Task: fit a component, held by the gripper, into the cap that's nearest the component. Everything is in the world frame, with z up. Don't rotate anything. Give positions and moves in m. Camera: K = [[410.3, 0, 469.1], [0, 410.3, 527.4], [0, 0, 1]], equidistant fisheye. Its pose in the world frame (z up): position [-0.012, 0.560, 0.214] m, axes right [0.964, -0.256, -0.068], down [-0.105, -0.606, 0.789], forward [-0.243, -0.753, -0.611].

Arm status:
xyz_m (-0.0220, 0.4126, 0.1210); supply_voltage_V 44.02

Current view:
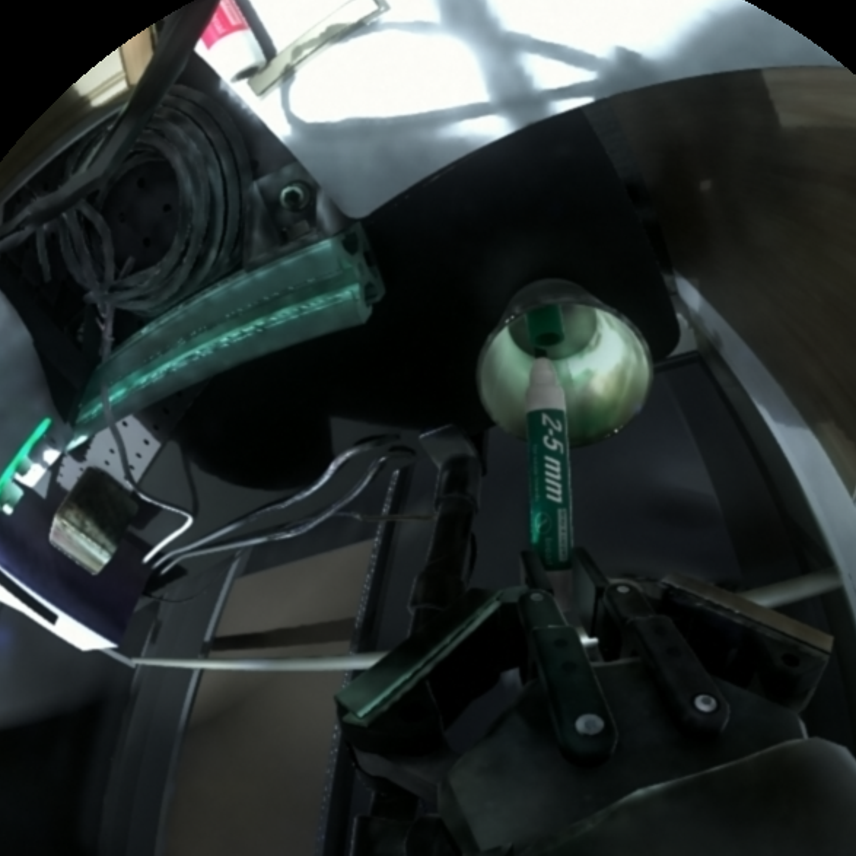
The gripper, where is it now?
(-0.0220, 0.4126, 0.1210)
